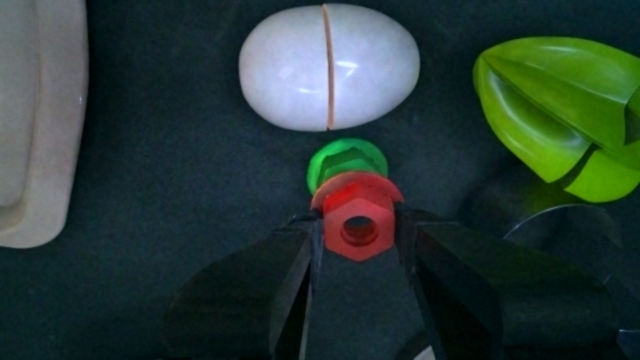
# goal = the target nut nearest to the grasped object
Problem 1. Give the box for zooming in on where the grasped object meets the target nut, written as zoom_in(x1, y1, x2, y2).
zoom_in(270, 140, 440, 310)
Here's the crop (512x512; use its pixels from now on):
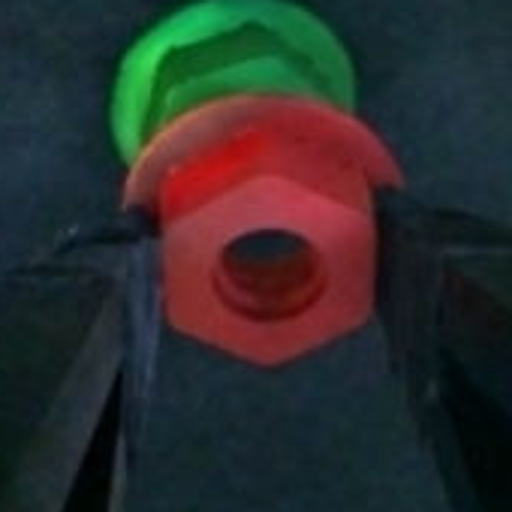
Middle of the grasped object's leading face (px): (262, 211)
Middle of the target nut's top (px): (246, 150)
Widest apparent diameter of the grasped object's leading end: 283 px
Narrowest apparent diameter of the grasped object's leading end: 234 px
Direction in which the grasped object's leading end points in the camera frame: [0.02, -0.50, 0.87]
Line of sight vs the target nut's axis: 30.9°
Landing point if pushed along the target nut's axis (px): (247, 163)
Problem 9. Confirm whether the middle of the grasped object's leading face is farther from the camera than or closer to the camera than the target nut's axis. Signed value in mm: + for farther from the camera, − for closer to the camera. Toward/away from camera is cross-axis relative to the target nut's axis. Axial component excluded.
1.8
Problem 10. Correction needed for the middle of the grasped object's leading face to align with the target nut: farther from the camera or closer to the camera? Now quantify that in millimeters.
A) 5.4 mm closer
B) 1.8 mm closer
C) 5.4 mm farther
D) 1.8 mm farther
B
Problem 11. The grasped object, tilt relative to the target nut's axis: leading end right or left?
Right
